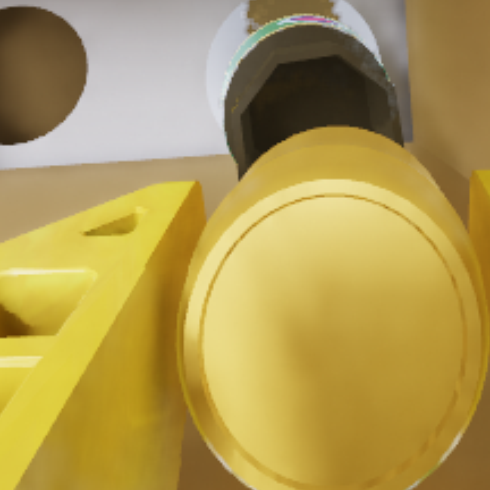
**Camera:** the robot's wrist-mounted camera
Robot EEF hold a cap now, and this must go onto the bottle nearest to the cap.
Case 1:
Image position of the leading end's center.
(337, 246)

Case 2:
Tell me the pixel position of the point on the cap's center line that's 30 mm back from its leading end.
(333, 323)

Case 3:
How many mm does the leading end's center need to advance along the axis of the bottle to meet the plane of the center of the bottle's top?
Can't tell exactly when looking along the axis: probably 0 to 9 mm. A look from the side would help.

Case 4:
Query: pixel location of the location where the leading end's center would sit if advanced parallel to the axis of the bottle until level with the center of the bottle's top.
(334, 234)

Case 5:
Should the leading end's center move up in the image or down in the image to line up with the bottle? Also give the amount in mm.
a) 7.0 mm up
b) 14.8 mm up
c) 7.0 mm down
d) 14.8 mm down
b

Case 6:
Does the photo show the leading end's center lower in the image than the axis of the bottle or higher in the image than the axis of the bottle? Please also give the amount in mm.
Lower, 14.8 mm

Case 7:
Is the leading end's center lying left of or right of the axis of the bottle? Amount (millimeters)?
Right, 2.5 mm

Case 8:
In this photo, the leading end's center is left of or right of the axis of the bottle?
Right

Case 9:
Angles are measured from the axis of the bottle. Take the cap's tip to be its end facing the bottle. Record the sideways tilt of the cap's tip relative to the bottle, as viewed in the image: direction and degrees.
Right, 6°

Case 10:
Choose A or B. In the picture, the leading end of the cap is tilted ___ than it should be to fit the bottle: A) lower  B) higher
A
